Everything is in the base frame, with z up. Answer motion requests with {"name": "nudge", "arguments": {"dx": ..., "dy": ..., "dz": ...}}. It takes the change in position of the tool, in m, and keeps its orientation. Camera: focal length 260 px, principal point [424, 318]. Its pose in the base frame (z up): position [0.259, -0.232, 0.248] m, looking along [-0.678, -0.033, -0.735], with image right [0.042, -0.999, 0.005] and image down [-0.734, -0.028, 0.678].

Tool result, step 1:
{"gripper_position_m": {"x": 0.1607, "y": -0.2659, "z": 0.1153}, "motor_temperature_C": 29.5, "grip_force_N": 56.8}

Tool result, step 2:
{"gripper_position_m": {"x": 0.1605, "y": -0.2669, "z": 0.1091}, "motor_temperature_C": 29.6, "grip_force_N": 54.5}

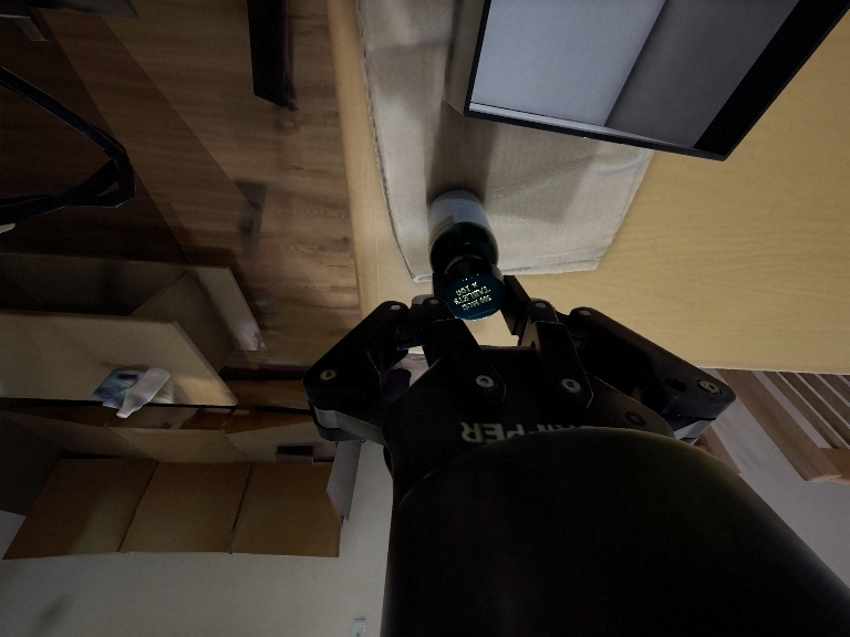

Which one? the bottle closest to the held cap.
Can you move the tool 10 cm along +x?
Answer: {"name": "nudge", "arguments": {"dx": 0.1000, "dy": 0.0000, "dz": 0.0000}}
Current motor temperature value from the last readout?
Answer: 29.6 C
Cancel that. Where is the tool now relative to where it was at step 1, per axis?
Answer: {"x": -0.0002, "y": -0.0010, "z": -0.0062}
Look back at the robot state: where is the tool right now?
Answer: {"x": 0.1605, "y": -0.2669, "z": 0.1091}
